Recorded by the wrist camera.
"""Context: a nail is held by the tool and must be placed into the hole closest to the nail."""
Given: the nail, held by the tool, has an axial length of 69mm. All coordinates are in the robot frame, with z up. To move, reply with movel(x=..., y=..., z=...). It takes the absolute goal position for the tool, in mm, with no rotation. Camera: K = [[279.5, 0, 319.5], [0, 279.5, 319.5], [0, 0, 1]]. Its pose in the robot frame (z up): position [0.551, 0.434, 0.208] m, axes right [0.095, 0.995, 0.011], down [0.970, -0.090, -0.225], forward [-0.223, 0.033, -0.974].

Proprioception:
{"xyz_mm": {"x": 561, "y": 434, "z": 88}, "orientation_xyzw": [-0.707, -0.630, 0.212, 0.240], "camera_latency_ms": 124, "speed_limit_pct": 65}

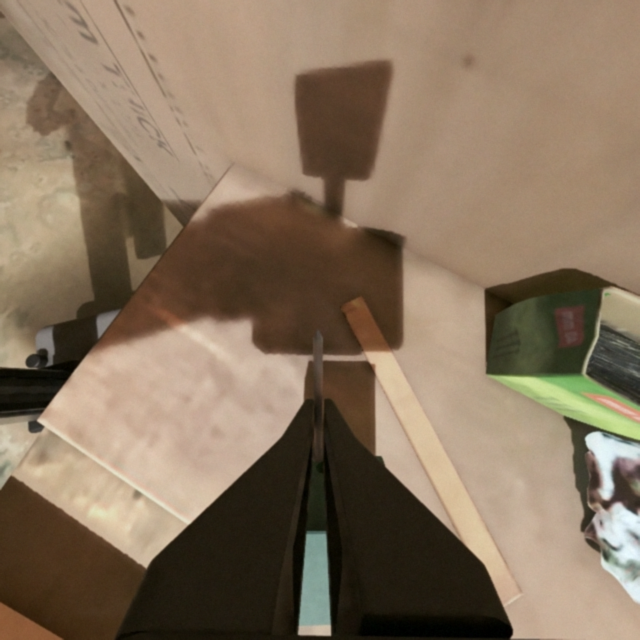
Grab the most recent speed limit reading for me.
65%
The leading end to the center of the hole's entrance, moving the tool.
movel(x=569, y=436, z=78)
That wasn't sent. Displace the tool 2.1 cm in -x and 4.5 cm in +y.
movel(x=540, y=479, z=88)
